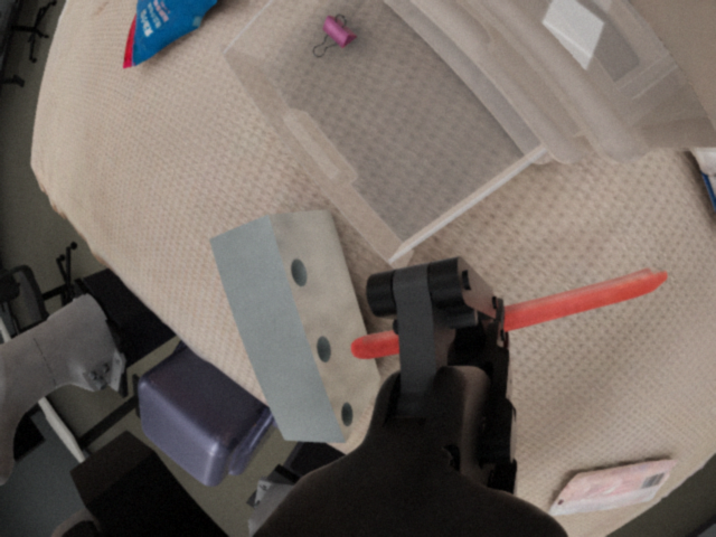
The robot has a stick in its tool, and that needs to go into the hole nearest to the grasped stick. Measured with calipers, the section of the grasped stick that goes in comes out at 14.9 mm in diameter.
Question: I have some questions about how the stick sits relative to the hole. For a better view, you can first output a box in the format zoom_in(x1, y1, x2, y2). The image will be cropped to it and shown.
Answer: zoom_in(290, 280, 420, 410)
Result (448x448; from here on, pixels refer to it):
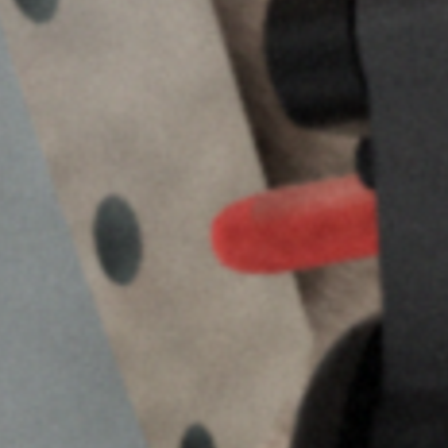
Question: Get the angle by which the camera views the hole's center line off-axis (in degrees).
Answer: 60°
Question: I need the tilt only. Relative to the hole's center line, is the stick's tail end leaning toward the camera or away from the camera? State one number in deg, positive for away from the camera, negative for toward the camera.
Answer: 1
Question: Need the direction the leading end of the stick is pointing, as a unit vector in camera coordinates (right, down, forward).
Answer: [-0.91, 0.23, 0.35]
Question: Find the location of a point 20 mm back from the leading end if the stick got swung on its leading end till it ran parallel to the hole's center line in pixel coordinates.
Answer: (325, 226)
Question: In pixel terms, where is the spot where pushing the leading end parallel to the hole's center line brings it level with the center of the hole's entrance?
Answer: (124, 252)
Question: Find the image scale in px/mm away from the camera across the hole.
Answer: 2.7
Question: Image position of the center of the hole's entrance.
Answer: (118, 240)
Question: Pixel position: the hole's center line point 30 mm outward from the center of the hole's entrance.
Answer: (266, 220)
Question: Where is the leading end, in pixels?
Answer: (221, 240)
